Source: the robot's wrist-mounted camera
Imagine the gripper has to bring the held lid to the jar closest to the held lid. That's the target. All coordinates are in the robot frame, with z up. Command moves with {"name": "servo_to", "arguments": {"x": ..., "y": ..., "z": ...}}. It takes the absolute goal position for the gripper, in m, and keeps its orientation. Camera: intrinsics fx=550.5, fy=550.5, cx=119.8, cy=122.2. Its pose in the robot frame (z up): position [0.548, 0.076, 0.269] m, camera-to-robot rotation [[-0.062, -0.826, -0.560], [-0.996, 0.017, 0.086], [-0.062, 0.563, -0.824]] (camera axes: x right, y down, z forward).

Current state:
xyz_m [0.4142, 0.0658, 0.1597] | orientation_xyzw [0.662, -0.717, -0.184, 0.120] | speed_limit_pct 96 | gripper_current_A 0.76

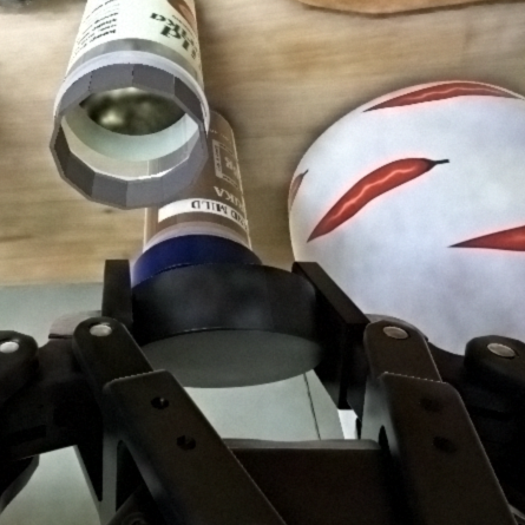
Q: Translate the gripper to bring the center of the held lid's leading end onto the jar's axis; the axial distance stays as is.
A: {"name": "servo_to", "arguments": {"x": 0.4448, "y": 0.0894, "z": 0.1597}}

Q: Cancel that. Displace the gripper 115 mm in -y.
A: {"name": "servo_to", "arguments": {"x": 0.4142, "y": -0.0492, "z": 0.1597}}
